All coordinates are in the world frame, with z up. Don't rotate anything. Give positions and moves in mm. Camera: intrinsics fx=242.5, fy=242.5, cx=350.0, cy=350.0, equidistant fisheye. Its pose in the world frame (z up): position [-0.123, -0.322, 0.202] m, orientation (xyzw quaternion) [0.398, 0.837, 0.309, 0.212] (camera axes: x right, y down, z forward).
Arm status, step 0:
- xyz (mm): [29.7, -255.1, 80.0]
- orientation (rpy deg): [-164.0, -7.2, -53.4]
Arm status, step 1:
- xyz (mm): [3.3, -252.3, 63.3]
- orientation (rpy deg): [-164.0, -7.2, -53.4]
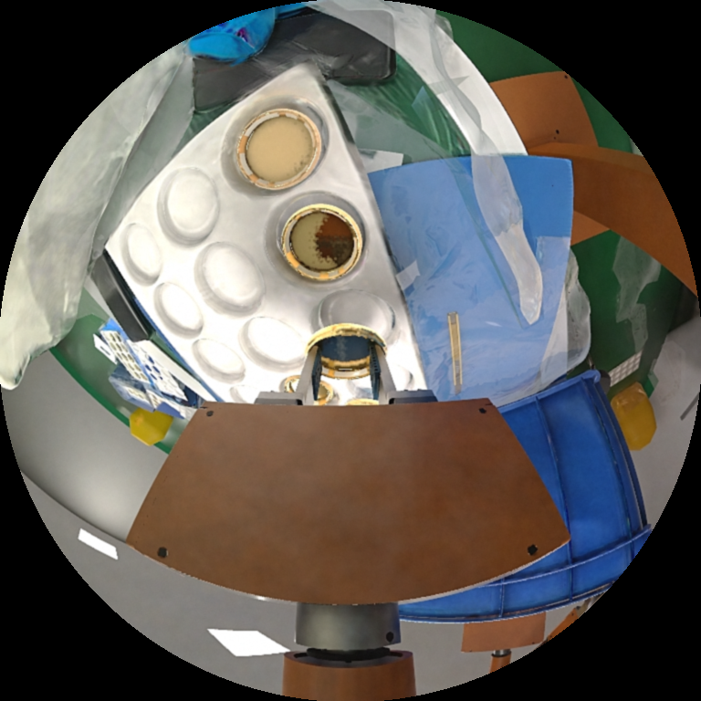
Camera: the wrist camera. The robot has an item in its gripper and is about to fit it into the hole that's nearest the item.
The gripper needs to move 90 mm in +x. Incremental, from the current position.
[90.0, 0.0, 0.0]
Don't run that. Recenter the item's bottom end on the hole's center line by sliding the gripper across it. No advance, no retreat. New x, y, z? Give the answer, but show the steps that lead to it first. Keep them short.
Now at [3.3, -252.3, 63.3]
Move by [1.7, 6.5, 0.0]
x: 3.3 + 1.7 = 5.0
y: -252.3 + 6.5 = -245.8
z: 63.3 + 0.0 = 63.3
=> [5.0, -245.8, 63.3]
